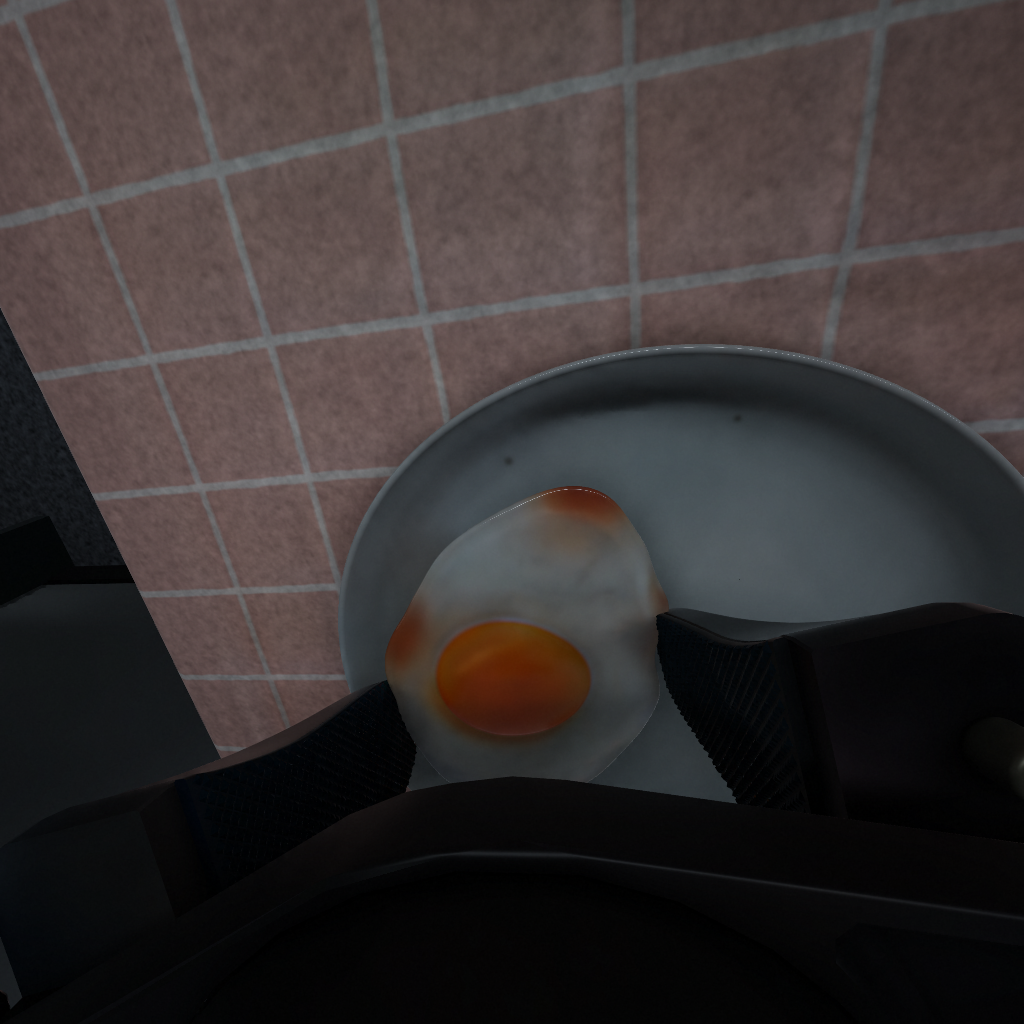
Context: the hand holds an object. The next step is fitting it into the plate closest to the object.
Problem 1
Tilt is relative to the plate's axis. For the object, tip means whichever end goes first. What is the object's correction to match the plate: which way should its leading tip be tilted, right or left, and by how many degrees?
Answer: Right, 13 degrees
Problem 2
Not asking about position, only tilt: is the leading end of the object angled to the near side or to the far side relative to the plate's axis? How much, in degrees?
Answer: Far side, 1°
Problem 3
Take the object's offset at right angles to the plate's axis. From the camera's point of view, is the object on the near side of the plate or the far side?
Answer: The near side.
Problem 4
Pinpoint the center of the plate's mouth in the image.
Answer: [653, 702]
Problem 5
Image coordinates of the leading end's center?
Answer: [529, 670]
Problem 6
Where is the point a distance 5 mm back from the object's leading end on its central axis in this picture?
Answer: [531, 684]
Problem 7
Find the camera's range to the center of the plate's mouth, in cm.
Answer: 14.3 cm
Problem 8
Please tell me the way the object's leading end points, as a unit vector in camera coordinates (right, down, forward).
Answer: [-0.05, -0.38, 0.92]
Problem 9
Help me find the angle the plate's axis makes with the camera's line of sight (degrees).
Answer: 45°
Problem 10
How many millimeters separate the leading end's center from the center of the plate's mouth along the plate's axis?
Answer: 8.6 mm
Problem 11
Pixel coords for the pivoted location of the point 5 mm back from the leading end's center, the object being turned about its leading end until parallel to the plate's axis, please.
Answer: [526, 684]
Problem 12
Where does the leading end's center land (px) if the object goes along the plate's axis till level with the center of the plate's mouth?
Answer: [534, 647]
